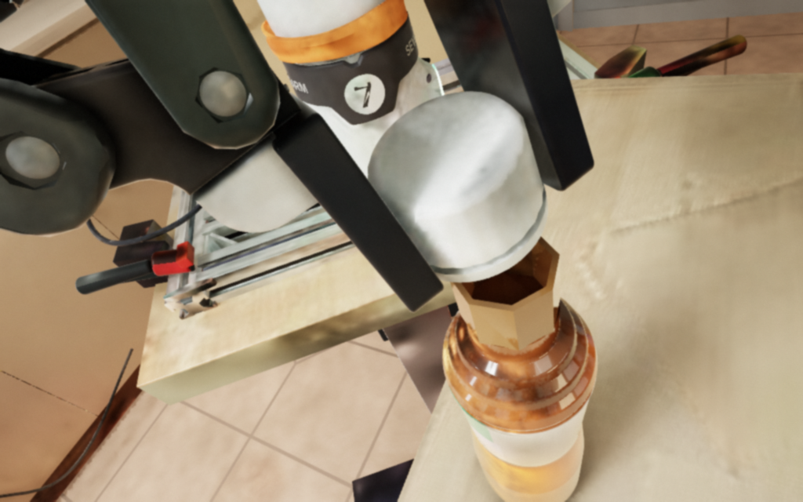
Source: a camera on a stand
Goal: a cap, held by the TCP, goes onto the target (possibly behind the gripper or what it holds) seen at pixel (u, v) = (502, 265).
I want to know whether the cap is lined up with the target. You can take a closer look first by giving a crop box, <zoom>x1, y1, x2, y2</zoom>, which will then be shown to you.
<zoom>320, 100, 630, 410</zoom>
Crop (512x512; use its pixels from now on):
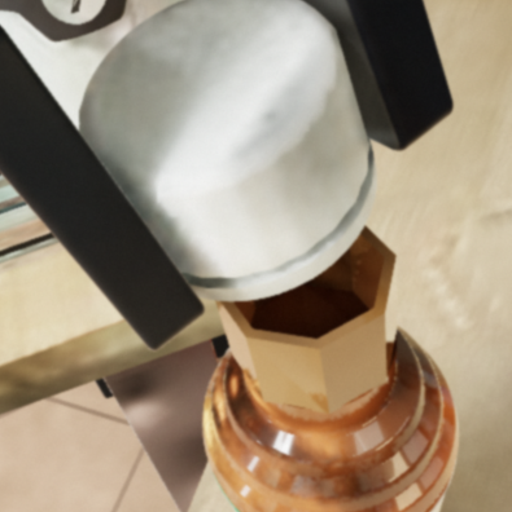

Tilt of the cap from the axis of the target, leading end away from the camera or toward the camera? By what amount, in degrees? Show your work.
Leading end at (249, 193)
20 mm back along its center line: (195, 77)
If it were straight, that would be at (218, 54)
The difference has a component of 14.6 px toward the camera
At about 5.77 px/mm, that's 14.6 / 5.77 = 2.5 mm
Its upper end leans asin(2.5 / 20) = 7° that way, so its leading end points away from the camera
So: away, 7°

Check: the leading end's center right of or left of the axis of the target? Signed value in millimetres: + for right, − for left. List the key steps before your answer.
Leading end at (249, 193), target at (302, 273)
Gap along the axis ≈ 15.4 mm
Pushed straight on, it lands at (266, 272)
Its miss has a component of 35.3 px left
Scale that way ≈ 7.58 px/mm
Offset = 35.3 / 7.58 = 4.7 mm
So: -4.7

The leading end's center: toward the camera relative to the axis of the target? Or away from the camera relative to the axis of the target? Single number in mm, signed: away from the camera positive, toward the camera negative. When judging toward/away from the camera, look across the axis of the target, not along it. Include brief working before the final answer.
Leading end at (249, 193), target at (302, 273)
Gap along the axis ≈ 15.4 mm
Pushed straight on, it lands at (266, 272)
Its miss has a component of 6.5 px away from the camera
Scale that way ≈ 5.78 px/mm
Offset = 6.5 / 5.78 = 1.1 mm
So: +1.1

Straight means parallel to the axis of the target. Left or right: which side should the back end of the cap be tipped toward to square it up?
Right

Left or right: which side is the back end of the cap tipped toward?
Left

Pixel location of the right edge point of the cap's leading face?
(374, 158)

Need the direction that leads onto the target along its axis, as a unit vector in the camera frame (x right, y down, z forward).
[0.27, 0.64, 0.72]

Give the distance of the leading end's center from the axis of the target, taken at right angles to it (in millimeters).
4.8 mm
